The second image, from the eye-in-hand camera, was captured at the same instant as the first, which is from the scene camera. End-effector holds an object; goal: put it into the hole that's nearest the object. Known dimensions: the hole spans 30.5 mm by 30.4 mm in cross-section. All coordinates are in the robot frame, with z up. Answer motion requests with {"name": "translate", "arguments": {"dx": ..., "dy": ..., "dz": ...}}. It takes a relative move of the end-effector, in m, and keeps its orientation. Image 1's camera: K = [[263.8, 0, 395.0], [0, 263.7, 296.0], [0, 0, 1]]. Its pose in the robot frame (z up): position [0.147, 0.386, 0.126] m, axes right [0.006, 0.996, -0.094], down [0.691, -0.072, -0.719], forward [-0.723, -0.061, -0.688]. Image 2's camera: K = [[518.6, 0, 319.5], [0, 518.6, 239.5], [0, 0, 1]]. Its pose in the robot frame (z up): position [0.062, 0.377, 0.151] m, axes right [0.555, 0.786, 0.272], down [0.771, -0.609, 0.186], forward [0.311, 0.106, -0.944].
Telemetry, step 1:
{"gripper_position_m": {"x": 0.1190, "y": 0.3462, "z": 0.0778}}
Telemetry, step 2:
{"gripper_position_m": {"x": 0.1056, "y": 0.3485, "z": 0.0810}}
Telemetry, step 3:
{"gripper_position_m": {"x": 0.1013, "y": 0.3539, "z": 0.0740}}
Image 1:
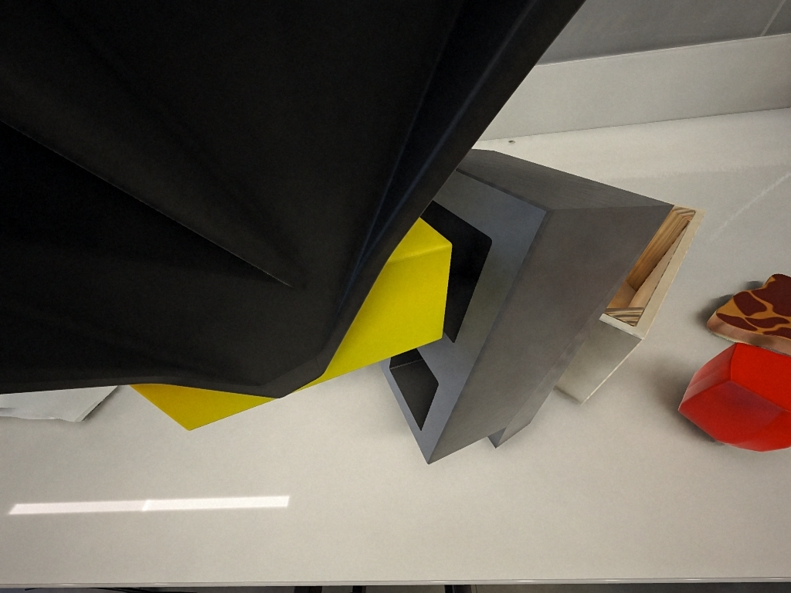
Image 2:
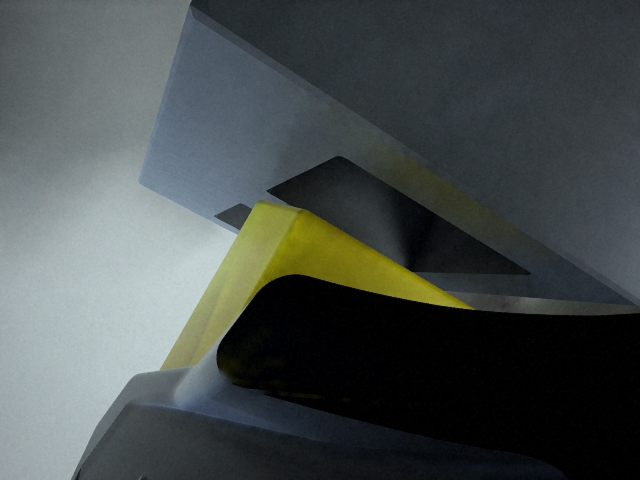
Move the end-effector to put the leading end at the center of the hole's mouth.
{"name": "translate", "arguments": {"dx": -0.0005, "dy": 0.0048, "dz": -0.0006}}
